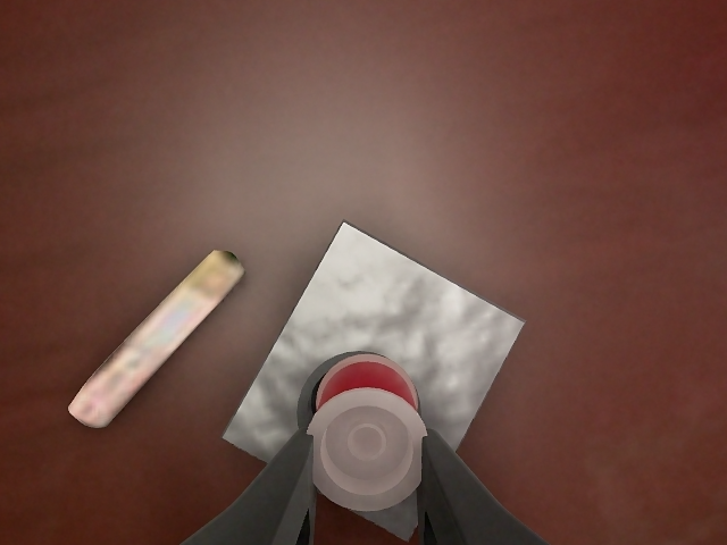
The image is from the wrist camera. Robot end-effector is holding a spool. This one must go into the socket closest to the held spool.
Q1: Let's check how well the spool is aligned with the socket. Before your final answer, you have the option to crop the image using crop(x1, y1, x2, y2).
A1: crop(260, 280, 510, 530)
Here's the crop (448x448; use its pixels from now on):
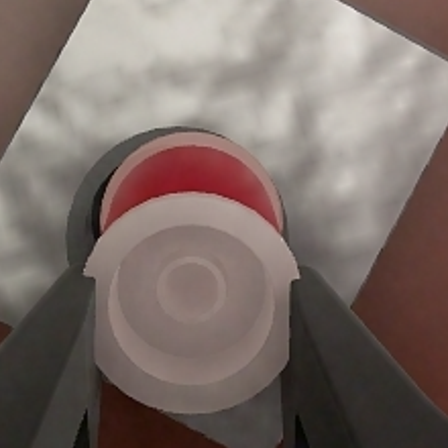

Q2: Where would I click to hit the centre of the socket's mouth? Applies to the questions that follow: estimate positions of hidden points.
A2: (177, 238)

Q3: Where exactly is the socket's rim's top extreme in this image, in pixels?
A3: (177, 144)

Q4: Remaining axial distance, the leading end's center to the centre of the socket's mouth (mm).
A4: Unclear from nearly end-on: probably 0 to 14 mm. A side view would settle it.

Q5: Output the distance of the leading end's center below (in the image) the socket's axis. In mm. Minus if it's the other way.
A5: -3.9

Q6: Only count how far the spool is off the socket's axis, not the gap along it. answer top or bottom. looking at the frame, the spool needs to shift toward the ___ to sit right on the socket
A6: bottom

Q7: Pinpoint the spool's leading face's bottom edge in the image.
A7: (191, 306)

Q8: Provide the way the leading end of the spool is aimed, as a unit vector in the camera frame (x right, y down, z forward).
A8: [0.01, -0.10, 1.00]

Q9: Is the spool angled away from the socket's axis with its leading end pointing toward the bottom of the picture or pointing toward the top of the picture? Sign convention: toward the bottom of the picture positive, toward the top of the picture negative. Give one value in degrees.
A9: -8.4

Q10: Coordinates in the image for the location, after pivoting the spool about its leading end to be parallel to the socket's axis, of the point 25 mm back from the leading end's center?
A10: (199, 260)

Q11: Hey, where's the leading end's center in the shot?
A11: (191, 219)

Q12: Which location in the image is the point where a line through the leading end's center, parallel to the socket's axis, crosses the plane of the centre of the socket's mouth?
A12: (189, 208)

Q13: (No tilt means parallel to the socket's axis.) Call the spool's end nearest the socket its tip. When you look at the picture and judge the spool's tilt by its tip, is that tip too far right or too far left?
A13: The tip is too far right.
